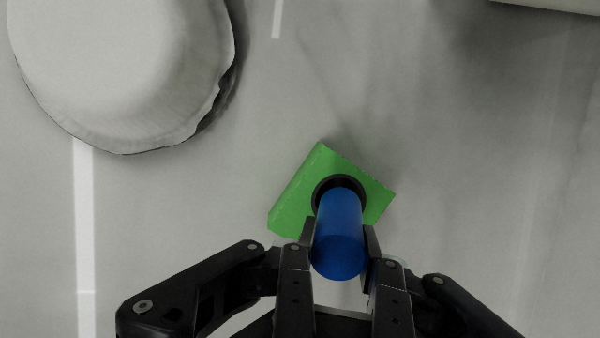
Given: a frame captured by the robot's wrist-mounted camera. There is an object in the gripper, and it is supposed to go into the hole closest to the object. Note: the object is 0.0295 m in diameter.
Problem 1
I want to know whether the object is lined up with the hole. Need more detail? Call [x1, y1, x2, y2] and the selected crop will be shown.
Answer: [280, 150, 430, 300]
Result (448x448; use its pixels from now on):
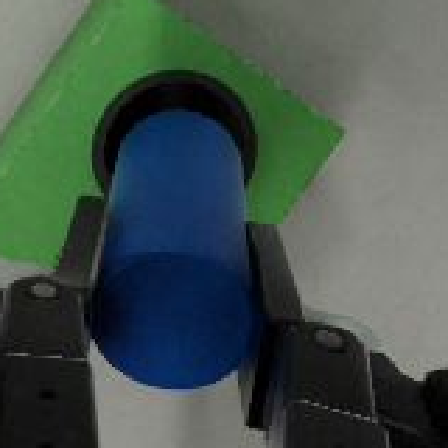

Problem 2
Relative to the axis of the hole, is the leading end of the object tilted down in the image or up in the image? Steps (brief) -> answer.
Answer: Leading end at (178, 165)
50 mm back along its center line: (172, 286)
If it were straight, that would be at (240, 247)
The difference has a component of 41.8 px down in the image
At about 5.12 px/mm, that's 41.8 / 5.12 = 8.2 mm
Its rear end leans asin(8.2 / 50) = 9° that way, so its leading end points up in the image
=> up

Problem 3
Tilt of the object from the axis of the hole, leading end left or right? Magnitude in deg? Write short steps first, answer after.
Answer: Leading end at (178, 165)
50 mm back along its center line: (172, 286)
If it were straight, that would be at (240, 247)
The difference has a component of 63.4 px left
At about 5.34 px/mm, that's 63.4 / 5.34 = 11.9 mm
Its rear end leans asin(11.9 / 50) = 14° that way, so its leading end points right
=> right, 14°

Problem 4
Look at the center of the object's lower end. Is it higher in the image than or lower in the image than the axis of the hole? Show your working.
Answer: Leading end at (178, 165), hole at (175, 151)
Gap along the axis ≈ 4.3 mm
Pushed straight in, it lands at (174, 160)
Its miss has a component of 8.3 px down in the image
Scale that way ≈ 3.93 px/mm
Offset = 8.3 / 3.93 = 2.1 mm
=> lower

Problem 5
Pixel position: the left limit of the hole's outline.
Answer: (104, 153)

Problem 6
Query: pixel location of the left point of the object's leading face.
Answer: (117, 160)

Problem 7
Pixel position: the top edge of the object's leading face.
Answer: (179, 108)

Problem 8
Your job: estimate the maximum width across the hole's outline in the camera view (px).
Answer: 143 px

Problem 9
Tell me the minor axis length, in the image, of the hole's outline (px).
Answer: 135 px
